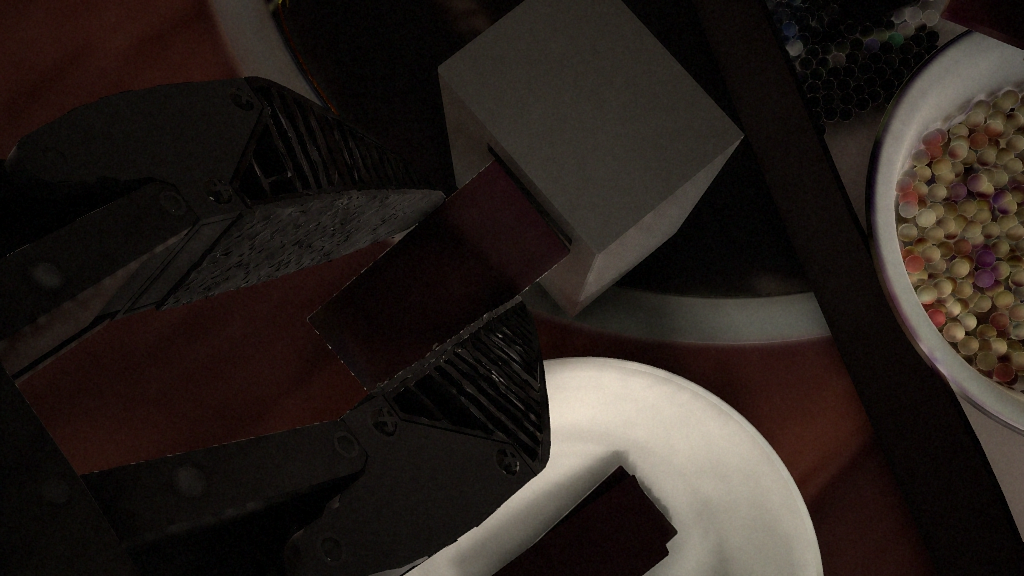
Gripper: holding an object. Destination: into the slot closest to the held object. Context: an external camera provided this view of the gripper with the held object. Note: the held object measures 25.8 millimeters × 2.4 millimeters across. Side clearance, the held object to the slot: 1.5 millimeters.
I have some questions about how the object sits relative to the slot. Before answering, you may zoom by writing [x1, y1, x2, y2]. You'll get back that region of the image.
[240, 60, 630, 450]
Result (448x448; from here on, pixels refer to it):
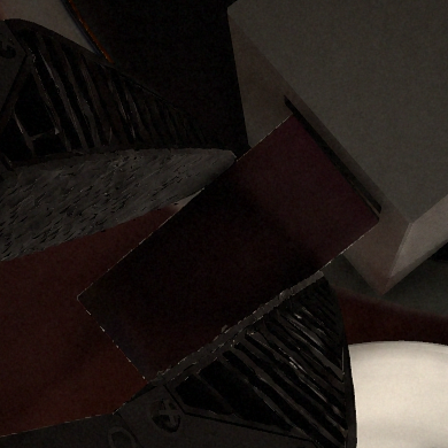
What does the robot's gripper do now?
Swing the object's back end 19° toward the viewer, pivoting on its leading end. Turn it 14° anticlockwise, as seen from its back end. Move the object 3 mm toward the top of the picture and 5 mm away from the viewer. Then slide it straight in.
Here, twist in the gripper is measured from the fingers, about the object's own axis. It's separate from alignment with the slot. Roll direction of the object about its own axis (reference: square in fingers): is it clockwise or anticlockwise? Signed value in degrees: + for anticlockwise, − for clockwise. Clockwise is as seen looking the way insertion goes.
-11
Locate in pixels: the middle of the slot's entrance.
(332, 154)
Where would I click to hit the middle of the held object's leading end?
(338, 166)
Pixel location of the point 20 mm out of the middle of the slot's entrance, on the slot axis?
(250, 219)
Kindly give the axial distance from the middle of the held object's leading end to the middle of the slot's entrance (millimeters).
2
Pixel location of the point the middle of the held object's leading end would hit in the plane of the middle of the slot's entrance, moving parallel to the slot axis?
(345, 161)
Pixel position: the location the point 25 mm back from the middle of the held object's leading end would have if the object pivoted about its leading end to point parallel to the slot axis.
(233, 251)
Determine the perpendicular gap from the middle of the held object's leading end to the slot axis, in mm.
6
